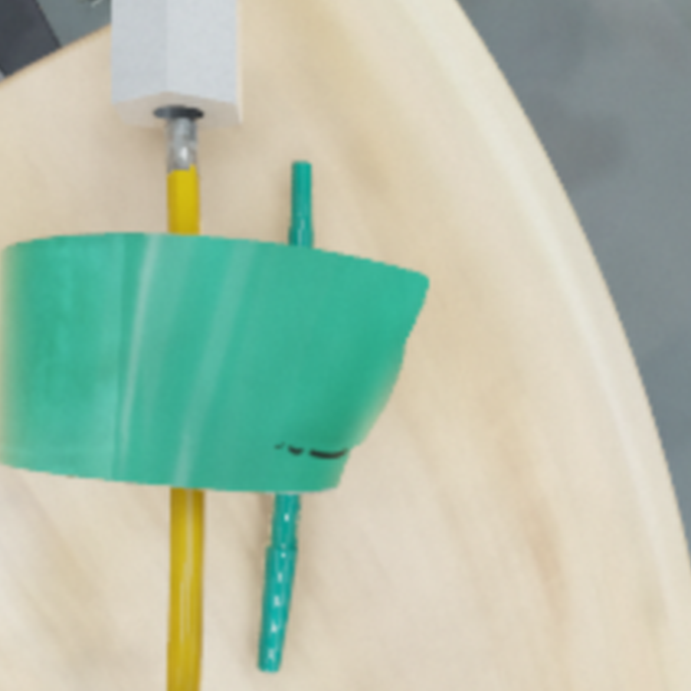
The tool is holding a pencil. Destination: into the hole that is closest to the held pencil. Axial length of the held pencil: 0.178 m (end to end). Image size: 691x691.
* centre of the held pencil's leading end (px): [181, 126]
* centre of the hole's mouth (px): [178, 113]
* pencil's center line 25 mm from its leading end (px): [184, 213]
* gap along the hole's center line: 4 mm
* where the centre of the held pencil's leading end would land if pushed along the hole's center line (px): [181, 113]
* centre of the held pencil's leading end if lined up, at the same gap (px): [177, 126]

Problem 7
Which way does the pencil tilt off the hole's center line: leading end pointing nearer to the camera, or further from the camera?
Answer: further

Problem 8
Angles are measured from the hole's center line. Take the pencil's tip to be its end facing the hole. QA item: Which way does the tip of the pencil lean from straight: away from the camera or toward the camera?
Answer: The tip leans 17° away from the camera.

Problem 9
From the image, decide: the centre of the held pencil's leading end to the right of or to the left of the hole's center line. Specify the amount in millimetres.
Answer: 1 mm right

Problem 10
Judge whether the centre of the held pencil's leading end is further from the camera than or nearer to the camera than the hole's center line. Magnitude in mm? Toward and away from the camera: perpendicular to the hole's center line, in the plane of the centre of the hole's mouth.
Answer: Unclear from this view: probably between 6 mm nearer and 5 mm further. A closer look or another angle would help.
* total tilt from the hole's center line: 17°
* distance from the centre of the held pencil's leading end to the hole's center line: 1 mm
